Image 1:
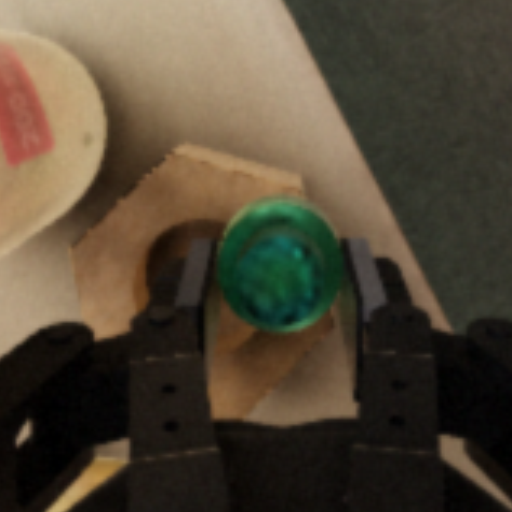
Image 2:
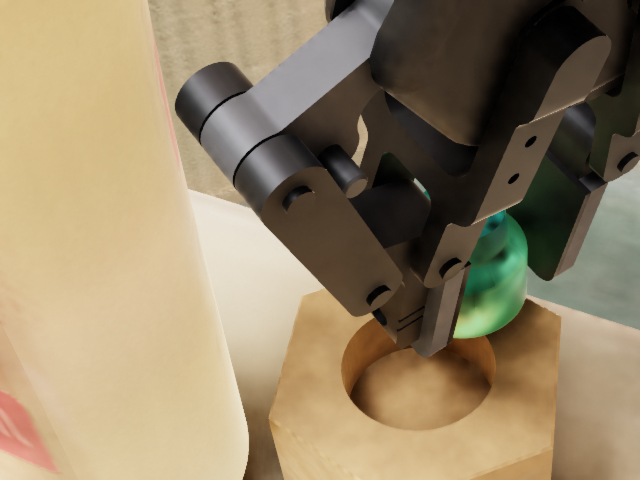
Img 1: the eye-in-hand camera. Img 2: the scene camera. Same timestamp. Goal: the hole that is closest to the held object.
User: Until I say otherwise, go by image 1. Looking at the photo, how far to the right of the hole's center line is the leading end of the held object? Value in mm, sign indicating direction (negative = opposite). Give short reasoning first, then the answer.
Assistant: Leading end at (280, 253), hole at (201, 288)
Gap along the axis ≈ 2.8 mm
Pushed straight in, it lands at (280, 251)
Its miss has a component of 79.0 px to the right
Scale that way ≈ 3.73 px/mm
Offset = 79.0 / 3.73 = 21.2 mm
So: 21.2

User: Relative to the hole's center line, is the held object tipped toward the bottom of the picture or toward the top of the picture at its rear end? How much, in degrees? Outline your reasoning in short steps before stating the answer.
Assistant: Leading end at (280, 253)
20 mm back along its center line: (280, 272)
If it were straight, that would be at (279, 272)
The difference has a component of 0.3 px toward the bottom of the picture
At about 4.29 px/mm, that's 0.3 / 4.29 = 0.1 mm
Its rear end leans asin(0.1 / 20) = 0° that way
So: 0 degrees

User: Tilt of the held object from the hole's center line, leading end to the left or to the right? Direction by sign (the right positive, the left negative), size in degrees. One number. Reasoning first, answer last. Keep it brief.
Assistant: Leading end at (280, 253)
20 mm back along its center line: (280, 272)
If it were straight, that would be at (279, 272)
The difference has a component of 1.0 px to the right
At about 4.18 px/mm, that's 1.0 / 4.18 = 0.2 mm
Its rear end leans asin(0.2 / 20) = 1° that way, so its leading end points to the left
So: -1

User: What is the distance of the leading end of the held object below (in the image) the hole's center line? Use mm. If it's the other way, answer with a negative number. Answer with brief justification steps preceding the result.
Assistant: Leading end at (280, 253), hole at (201, 288)
Gap along the axis ≈ 2.8 mm
Pushed straight in, it lands at (280, 251)
Its miss has a component of 36.2 px toward the top of the picture
Scale that way ≈ 3.82 px/mm
Offset = 36.2 / 3.82 = 9.5 mm
So: -9.5
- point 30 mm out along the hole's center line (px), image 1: (185, 323)
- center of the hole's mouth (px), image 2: (417, 365)
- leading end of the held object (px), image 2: (461, 289)
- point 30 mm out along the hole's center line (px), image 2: (410, 281)
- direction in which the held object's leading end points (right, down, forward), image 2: [0.10, 0.68, 0.72]
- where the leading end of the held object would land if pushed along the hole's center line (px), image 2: (461, 297)
